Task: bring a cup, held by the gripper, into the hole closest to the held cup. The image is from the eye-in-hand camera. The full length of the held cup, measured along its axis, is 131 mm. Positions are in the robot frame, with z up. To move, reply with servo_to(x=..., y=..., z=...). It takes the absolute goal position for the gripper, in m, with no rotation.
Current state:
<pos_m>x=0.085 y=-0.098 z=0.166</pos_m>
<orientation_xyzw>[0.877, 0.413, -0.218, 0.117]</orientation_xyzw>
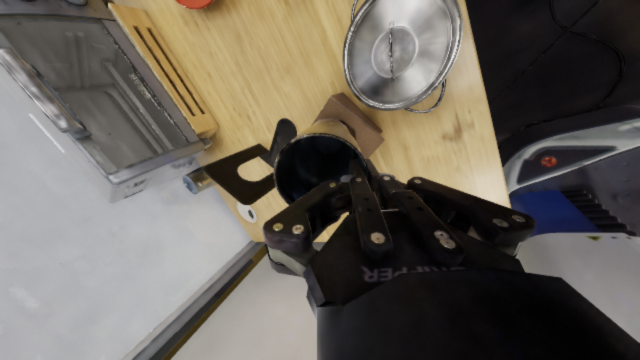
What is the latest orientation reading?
[0.877, 0.413, -0.218, 0.117]

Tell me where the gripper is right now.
x=0.085 y=-0.098 z=0.166

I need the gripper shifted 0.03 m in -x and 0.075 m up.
servo_to(x=0.055, y=-0.098, z=0.241)
